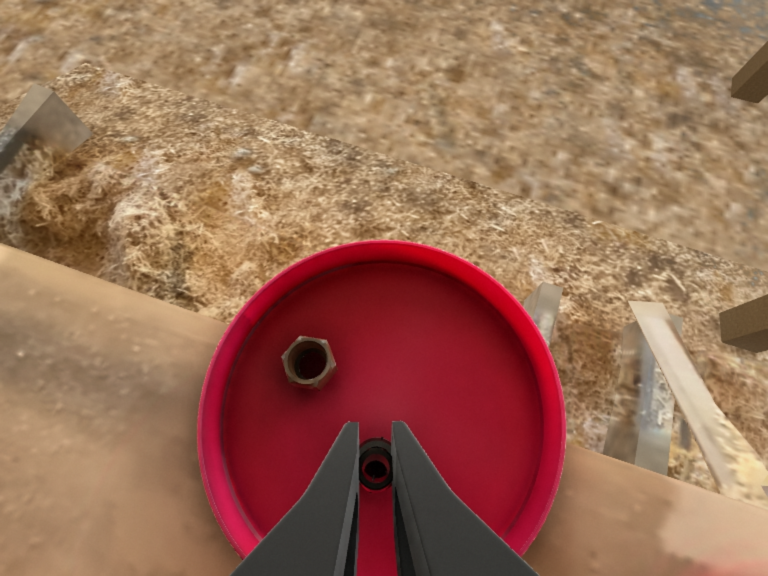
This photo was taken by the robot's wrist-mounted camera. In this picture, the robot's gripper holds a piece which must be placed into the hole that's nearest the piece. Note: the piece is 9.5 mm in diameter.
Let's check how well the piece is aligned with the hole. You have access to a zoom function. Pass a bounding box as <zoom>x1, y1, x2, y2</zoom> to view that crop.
<zoom>320, 400, 420, 500</zoom>
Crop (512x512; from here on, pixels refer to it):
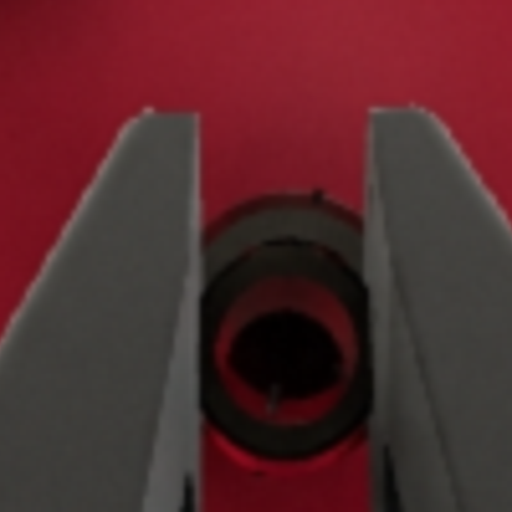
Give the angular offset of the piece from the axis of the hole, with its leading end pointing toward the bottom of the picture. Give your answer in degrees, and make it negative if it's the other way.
8
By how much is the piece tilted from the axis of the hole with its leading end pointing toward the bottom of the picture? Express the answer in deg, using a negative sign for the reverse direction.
8
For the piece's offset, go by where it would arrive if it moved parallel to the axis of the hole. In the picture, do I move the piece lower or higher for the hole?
Move it higher in the picture.
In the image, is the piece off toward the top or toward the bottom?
Bottom
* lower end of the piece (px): [284, 375]
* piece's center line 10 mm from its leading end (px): [286, 359]
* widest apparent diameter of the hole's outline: 187 px
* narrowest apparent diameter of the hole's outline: 171 px
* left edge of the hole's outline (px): [203, 329]
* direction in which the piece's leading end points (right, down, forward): [-0.02, 0.47, 0.88]
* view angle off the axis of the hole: 2°
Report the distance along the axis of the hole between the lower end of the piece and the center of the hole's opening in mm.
Hard to tell from nearly end-on: roughly 10 to 25 mm. A look from the side would help.
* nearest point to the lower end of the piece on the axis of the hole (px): [287, 341]
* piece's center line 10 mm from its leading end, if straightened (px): [282, 389]
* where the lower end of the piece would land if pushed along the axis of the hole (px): [287, 360]
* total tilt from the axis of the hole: 8°
